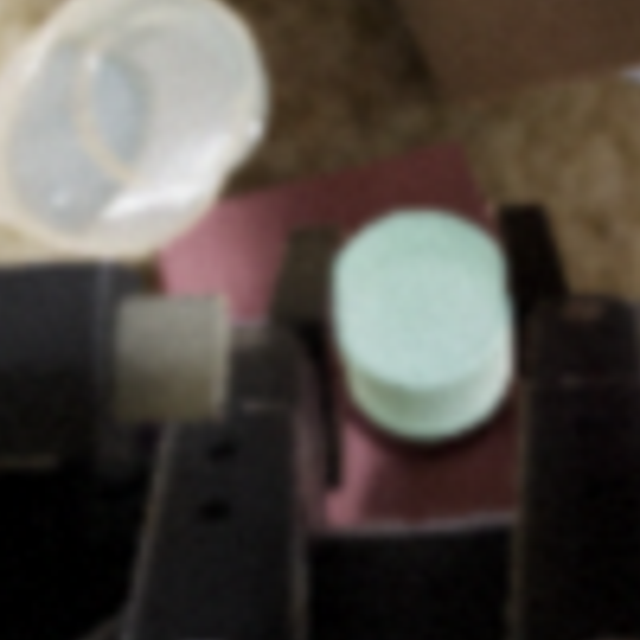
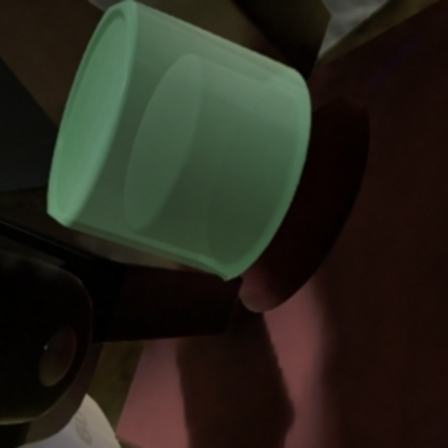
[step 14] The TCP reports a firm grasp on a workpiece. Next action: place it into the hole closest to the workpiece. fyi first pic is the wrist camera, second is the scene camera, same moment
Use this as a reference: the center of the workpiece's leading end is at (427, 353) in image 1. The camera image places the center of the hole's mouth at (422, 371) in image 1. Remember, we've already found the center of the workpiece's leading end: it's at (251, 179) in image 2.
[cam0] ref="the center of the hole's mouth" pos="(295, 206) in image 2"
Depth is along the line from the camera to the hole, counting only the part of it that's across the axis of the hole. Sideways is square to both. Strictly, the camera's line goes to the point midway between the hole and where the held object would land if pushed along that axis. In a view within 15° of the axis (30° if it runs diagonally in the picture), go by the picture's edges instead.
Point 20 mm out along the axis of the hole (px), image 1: (424, 309)
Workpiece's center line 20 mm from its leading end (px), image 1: (418, 295)
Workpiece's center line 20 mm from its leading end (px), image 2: (88, 119)
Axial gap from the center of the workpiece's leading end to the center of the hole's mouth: 6.6 mm
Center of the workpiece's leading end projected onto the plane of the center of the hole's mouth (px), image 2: (298, 201)
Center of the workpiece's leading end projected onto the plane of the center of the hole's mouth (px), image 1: (426, 373)
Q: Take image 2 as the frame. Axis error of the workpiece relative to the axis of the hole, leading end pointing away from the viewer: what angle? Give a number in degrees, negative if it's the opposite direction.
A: 3
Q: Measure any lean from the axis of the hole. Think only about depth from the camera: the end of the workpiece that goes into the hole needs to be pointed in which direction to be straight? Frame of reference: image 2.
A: Toward the camera
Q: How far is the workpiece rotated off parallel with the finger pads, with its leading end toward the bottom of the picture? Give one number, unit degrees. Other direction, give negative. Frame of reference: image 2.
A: 0
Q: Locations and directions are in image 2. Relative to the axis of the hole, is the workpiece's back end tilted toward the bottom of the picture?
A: Yes
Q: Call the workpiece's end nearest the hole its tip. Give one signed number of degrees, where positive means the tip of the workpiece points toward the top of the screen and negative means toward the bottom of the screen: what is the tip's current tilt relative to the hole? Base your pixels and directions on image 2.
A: 4
